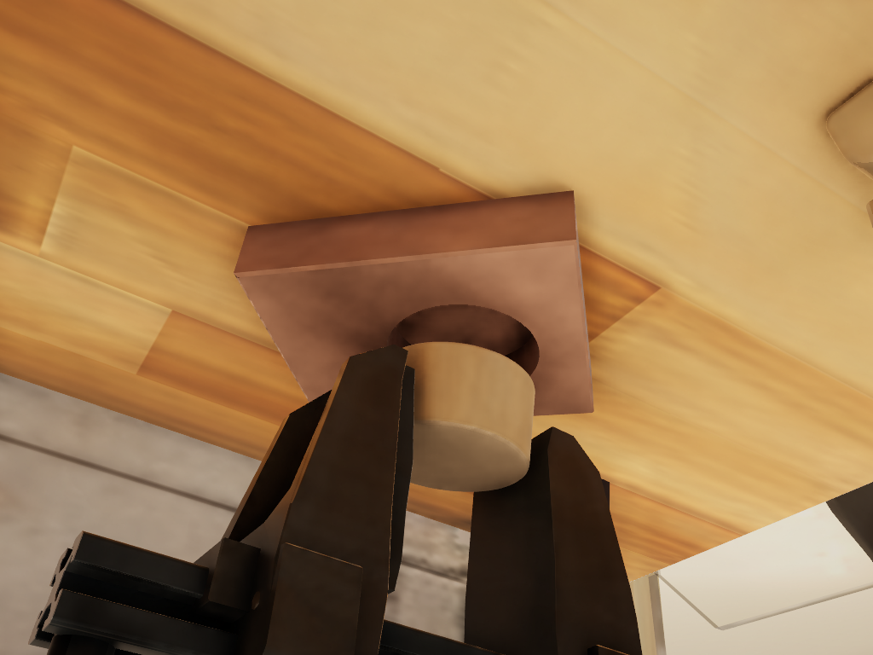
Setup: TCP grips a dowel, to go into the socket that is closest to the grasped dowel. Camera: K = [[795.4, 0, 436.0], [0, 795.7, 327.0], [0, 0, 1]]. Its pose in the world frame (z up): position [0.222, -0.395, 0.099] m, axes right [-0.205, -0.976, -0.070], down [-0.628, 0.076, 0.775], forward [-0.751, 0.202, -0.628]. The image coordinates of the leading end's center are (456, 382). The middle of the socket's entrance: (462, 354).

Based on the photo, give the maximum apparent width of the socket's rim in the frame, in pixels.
153 px
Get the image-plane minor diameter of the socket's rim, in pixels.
92 px
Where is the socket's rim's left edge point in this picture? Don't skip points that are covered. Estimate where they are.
(386, 349)
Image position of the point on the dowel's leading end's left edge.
(378, 373)
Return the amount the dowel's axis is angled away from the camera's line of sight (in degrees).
61.1°
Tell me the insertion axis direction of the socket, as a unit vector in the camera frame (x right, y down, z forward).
[0.07, -0.77, 0.63]
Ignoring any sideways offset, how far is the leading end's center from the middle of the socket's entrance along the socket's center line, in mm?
8 mm
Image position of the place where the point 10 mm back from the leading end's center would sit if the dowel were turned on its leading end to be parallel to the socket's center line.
(452, 432)
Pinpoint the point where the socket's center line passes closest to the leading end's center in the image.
(460, 392)
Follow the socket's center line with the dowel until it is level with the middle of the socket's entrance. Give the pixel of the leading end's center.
(458, 344)
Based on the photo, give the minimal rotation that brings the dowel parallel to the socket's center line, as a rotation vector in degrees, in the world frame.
[5, 5, 0]
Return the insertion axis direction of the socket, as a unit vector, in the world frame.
[0.00, 0.00, -1.00]
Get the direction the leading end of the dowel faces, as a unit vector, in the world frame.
[0.09, -0.09, -0.99]
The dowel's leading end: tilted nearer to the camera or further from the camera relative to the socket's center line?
nearer
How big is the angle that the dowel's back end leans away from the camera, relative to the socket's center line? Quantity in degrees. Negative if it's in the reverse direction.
6.1
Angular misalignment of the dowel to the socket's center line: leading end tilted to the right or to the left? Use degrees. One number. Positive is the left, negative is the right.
-3.7
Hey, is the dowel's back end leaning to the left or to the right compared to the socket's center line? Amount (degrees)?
left, 3.7°
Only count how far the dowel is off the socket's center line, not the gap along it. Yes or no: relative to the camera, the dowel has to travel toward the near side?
No
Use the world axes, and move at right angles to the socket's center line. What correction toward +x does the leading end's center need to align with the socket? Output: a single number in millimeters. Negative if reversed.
-3
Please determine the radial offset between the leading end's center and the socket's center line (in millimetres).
3 mm
